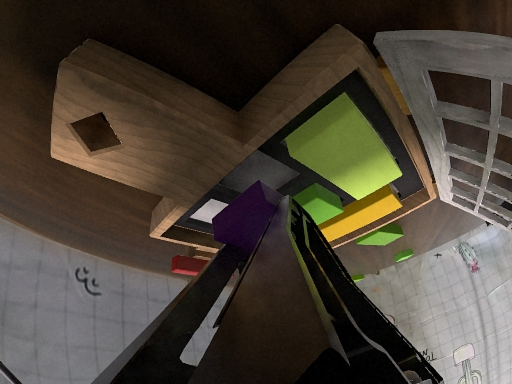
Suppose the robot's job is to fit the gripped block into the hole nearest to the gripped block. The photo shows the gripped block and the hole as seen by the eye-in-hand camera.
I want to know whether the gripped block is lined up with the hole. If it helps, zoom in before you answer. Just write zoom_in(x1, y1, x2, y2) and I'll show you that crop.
zoom_in(180, 120, 380, 320)
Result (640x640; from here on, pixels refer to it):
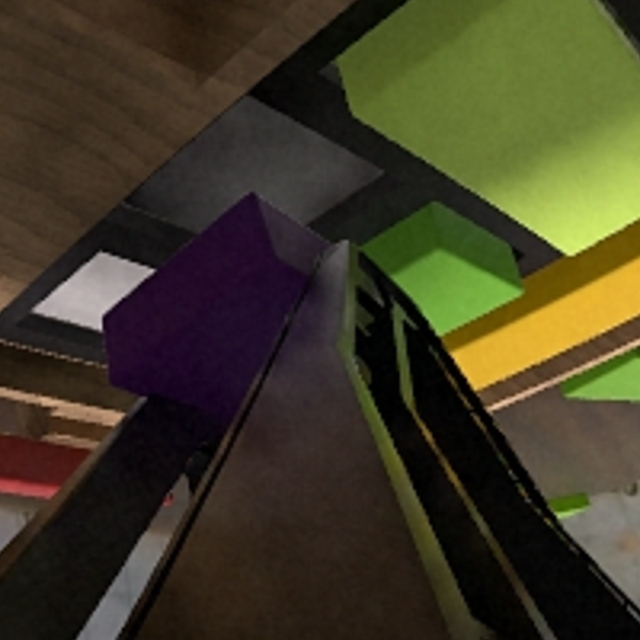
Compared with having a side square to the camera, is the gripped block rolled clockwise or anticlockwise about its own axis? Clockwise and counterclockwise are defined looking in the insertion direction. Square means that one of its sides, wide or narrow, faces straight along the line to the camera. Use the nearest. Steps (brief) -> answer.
Across its leading end, its midline runs from [174, 347] to [322, 234]
Square to the camera, that would run from [145, 321] to [343, 267]
So it's rolled about 33° anticlockwise
Answer: Anticlockwise
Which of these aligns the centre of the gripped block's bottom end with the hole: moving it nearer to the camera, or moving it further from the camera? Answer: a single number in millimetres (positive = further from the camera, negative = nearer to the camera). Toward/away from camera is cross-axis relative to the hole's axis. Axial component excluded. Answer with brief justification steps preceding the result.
Leading end at [244, 294], hole at [254, 200]
Gap along the axis ≈ 12.0 mm
Pushed straight in, it lands at [235, 219]
Its miss has a component of 16.1 px further from the camera
Scale that way ≈ 4.1 px/mm
Offset = 16.1 / 4.1 = 3.9 mm
Answer: -3.9
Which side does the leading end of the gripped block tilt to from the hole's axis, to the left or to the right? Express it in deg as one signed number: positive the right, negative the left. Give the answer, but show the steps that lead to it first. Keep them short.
Leading end at [244, 294]
10 mm back along its center line: [261, 356]
If it were straight, that would be at [252, 364]
The difference has a component of 9.8 px to the right
At about 8.05 px/mm, that's 9.8 / 8.05 = 1.2 mm
Its rear end leans asin(1.2 / 10) = 7° that way, so its leading end points to the left
Answer: -7
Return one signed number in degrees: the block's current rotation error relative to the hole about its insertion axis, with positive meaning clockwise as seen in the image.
7
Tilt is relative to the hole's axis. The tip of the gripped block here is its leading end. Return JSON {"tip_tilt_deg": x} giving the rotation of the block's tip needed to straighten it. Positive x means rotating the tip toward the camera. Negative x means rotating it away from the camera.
{"tip_tilt_deg": 10}
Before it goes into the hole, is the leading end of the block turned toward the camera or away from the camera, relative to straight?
away
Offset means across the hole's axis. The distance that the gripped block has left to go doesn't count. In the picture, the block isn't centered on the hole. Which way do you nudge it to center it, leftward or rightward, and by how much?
Rightward, 3.0 mm
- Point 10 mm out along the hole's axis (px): [263, 263]
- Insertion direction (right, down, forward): [-0.10, -0.83, 0.54]
